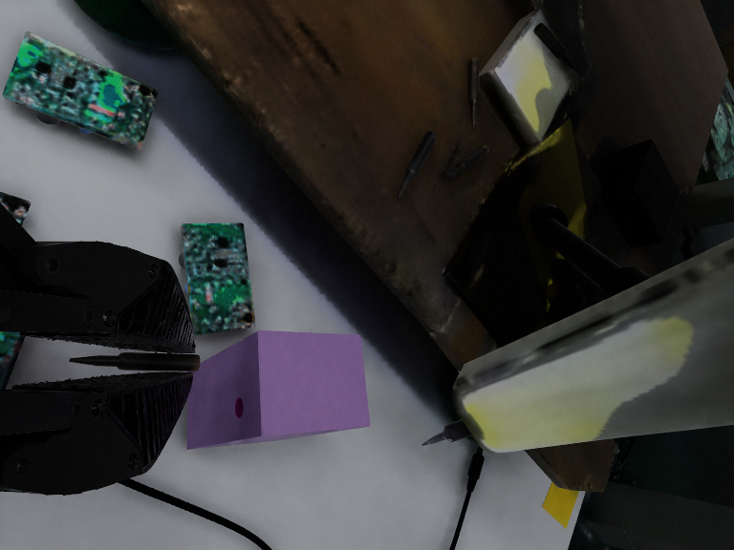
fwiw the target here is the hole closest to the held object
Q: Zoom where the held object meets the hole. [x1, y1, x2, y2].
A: [80, 260, 260, 440]
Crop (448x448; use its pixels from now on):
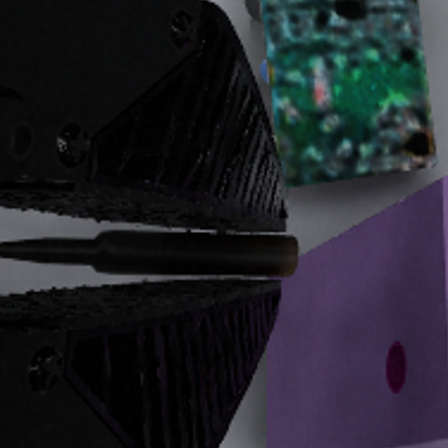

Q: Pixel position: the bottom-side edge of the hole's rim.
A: (395, 390)

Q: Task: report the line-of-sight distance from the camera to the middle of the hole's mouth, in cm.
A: 21.4 cm

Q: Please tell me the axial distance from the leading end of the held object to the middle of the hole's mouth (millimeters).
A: 16.6 mm

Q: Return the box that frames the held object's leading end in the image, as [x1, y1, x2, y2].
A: [285, 235, 299, 276]

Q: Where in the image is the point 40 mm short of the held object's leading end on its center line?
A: (11, 250)

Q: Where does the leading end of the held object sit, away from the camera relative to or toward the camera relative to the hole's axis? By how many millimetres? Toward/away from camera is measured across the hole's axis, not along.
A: away, 4.0 mm

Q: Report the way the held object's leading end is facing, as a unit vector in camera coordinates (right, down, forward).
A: [0.80, 0.13, 0.58]

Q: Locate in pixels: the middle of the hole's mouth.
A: (396, 367)

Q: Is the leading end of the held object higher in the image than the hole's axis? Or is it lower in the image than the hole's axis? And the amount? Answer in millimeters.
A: higher, 18.3 mm

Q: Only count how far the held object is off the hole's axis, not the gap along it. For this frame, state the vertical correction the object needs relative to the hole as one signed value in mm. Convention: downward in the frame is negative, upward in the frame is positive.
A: -18.3 mm

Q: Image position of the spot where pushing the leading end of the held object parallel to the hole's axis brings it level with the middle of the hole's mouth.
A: (390, 256)

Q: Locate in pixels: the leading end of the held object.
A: (292, 256)
